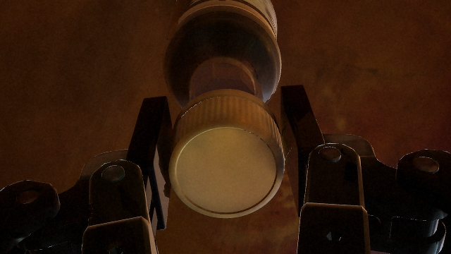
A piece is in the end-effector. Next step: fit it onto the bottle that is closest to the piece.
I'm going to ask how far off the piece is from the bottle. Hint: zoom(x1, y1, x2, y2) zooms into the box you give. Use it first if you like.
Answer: zoom(120, 0, 320, 200)
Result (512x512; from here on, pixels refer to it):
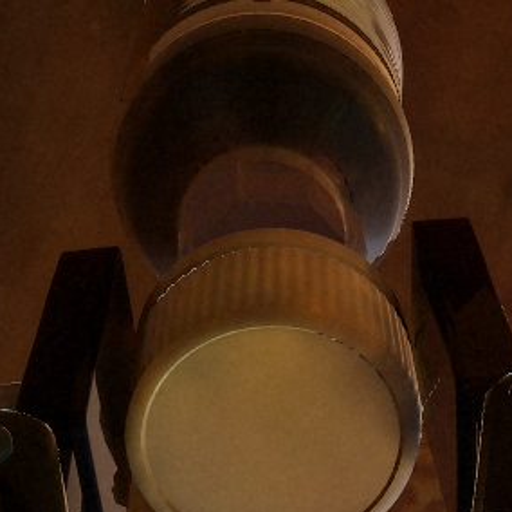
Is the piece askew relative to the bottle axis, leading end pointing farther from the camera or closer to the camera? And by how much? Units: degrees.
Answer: 6° closer
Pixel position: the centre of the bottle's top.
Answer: x=270, y=282
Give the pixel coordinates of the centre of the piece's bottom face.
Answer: x=271, y=355
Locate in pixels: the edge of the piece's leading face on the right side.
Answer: x=410, y=351
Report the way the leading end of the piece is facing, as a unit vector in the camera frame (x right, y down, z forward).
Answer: [-0.01, -0.47, 0.88]
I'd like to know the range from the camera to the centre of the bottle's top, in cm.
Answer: 17.6 cm
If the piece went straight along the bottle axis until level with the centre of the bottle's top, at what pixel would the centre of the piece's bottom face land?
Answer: x=269, y=282
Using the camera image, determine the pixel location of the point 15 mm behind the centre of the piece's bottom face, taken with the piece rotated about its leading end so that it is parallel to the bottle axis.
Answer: x=273, y=410
